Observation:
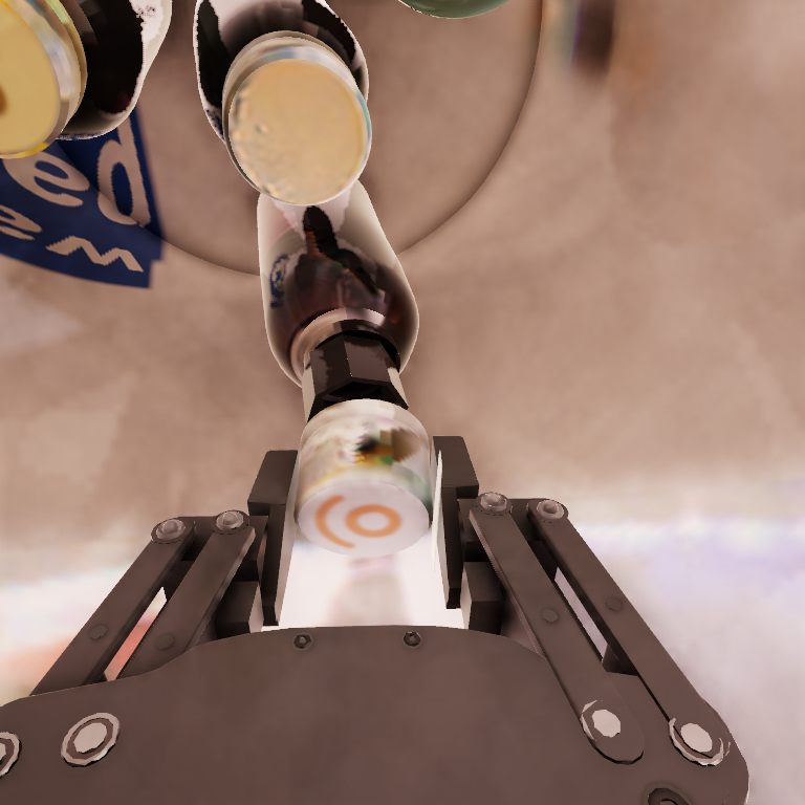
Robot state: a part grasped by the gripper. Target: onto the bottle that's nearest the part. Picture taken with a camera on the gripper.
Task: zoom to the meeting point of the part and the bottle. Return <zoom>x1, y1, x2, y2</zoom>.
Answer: <zoom>240, 320, 520, 600</zoom>
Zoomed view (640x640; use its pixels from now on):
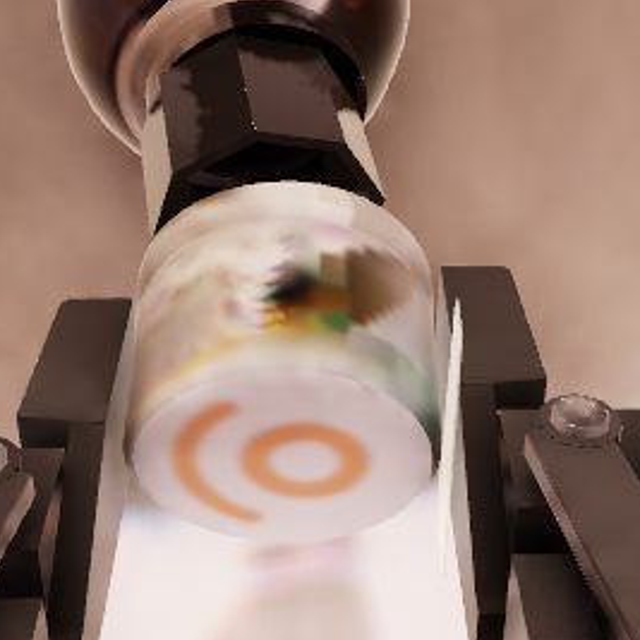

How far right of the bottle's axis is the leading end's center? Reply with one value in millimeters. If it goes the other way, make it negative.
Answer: 0.3

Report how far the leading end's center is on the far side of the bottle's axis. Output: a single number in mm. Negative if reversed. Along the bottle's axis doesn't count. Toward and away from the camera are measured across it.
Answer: -0.3

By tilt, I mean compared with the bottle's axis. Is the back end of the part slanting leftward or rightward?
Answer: It slants leftward.
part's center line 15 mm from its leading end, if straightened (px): (311, 406)
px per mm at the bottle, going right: 9.0
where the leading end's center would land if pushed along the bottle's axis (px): (271, 218)
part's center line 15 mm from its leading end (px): (284, 409)
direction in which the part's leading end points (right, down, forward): [-0.03, -0.69, 0.73]
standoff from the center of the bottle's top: 11.4 mm
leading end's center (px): (287, 292)
